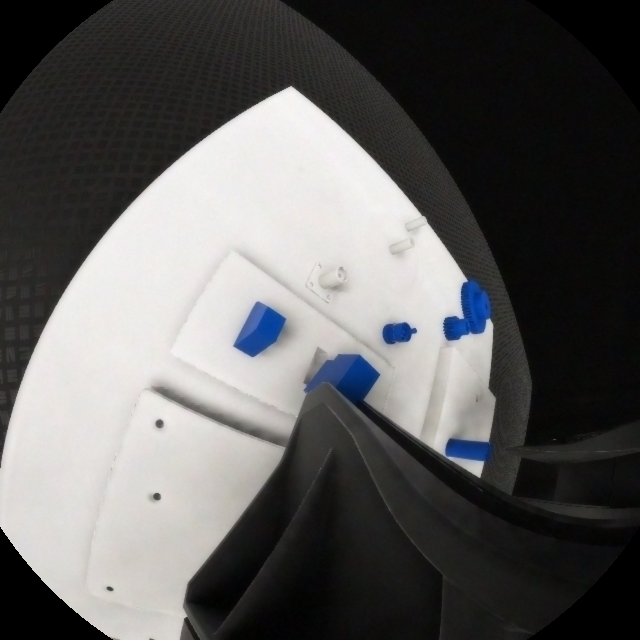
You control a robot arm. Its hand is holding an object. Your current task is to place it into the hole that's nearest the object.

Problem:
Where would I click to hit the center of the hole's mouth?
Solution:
[318, 369]
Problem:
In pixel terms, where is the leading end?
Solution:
[322, 380]
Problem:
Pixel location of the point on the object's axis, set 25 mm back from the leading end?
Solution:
[351, 388]
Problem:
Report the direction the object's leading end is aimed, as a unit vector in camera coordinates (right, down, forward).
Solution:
[-0.39, 0.11, 0.91]
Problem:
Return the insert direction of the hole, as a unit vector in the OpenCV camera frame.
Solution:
[-0.60, 0.14, 0.79]
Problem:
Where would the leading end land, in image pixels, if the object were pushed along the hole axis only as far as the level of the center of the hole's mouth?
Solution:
[309, 380]
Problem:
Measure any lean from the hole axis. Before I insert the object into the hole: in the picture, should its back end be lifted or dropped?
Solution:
Lifted
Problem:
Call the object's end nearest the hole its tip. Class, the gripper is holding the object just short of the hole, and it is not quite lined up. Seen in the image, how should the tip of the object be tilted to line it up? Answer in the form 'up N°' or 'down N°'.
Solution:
down 3.9°
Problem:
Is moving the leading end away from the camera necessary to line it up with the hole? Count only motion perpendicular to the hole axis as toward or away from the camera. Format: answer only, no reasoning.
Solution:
Yes
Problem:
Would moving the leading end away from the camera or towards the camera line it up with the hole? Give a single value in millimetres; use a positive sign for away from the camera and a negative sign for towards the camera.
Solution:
+4.7
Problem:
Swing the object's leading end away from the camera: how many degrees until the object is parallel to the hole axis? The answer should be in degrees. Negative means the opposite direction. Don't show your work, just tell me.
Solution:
-13.5
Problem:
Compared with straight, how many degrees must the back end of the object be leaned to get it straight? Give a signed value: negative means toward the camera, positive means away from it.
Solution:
+13.5°
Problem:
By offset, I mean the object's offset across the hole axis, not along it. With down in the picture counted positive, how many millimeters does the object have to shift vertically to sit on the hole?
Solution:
-5.3 mm
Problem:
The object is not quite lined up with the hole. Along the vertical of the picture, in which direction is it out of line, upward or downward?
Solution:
Downward
